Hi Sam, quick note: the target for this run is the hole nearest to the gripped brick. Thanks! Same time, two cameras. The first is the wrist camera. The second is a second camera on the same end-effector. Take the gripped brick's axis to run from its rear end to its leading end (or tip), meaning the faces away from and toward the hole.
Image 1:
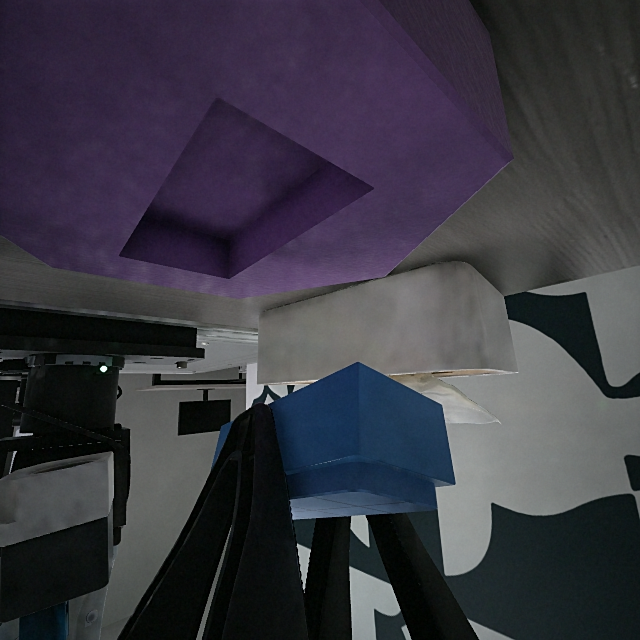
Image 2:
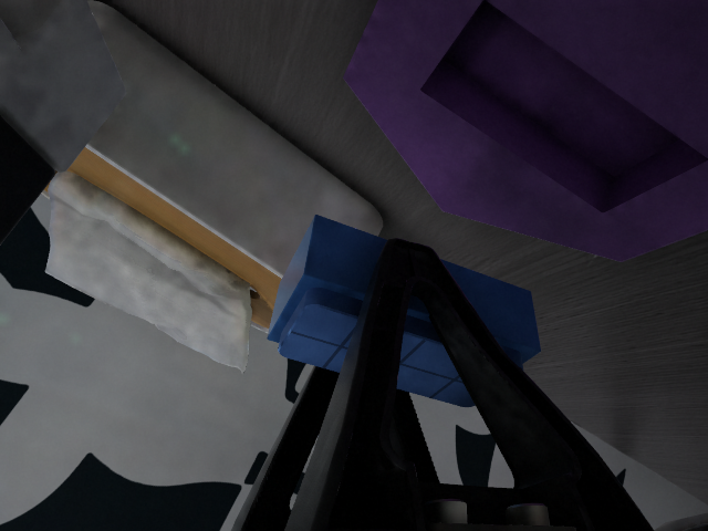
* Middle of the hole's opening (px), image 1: (225, 227)
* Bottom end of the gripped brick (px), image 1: (318, 416)
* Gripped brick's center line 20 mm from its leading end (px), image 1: (313, 490)
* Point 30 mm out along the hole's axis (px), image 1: (222, 350)
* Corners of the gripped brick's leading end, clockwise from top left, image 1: (220, 425), (358, 360), (443, 404), (295, 447)
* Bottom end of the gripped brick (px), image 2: (402, 287)
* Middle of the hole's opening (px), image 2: (552, 121)
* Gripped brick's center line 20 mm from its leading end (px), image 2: (400, 348)
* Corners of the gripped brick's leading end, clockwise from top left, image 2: (315, 213), (531, 291), (468, 343), (279, 283)
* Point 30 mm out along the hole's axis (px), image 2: (516, 209)
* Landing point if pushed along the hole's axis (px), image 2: (460, 165)
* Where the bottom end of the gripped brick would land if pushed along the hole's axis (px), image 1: (312, 268)

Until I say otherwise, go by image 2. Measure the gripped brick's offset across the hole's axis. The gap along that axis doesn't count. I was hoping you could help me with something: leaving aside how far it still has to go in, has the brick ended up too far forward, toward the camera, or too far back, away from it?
back

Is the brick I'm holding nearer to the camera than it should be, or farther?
It's farther than it should be.

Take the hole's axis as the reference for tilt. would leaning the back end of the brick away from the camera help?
yes

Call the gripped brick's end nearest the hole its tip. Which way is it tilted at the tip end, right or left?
left

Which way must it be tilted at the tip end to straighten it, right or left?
right

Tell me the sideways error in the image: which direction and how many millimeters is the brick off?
Left, 18.5 mm

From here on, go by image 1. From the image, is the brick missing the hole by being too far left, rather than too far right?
No

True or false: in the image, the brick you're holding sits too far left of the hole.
False
